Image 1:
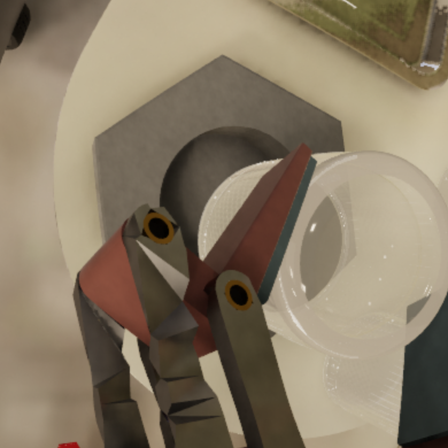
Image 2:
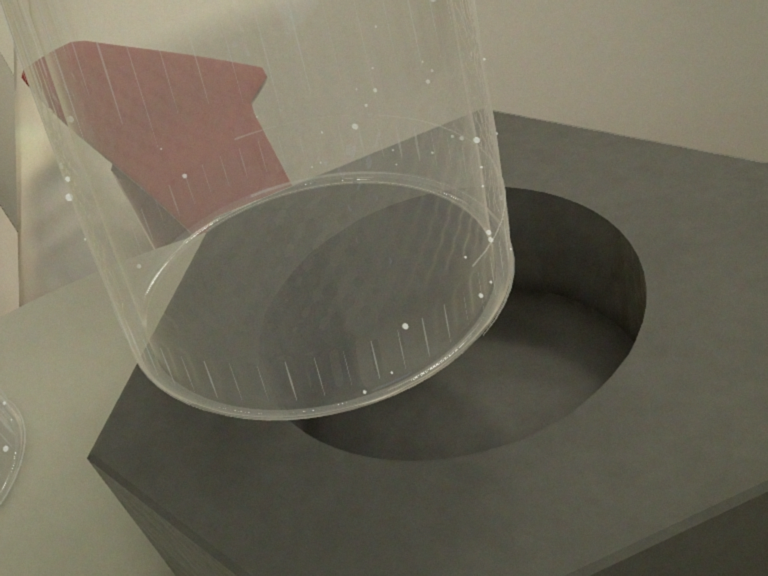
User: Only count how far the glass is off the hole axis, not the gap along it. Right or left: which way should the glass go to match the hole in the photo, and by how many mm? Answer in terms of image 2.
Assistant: Right, 23.0 mm

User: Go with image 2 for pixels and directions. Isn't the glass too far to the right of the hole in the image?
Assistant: No

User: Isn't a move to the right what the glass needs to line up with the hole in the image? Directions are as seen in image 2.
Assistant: Yes

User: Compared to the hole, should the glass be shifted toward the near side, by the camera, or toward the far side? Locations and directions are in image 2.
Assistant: Toward the near side, 7.5 mm.

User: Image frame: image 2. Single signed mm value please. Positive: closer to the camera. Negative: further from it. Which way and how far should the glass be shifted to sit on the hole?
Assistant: 7.5

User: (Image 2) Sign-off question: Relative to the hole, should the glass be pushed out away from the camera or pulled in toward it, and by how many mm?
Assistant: In toward the camera, 7.5 mm

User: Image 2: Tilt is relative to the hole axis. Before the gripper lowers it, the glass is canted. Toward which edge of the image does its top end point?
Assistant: Right

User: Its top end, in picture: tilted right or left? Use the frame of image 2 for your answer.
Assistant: right
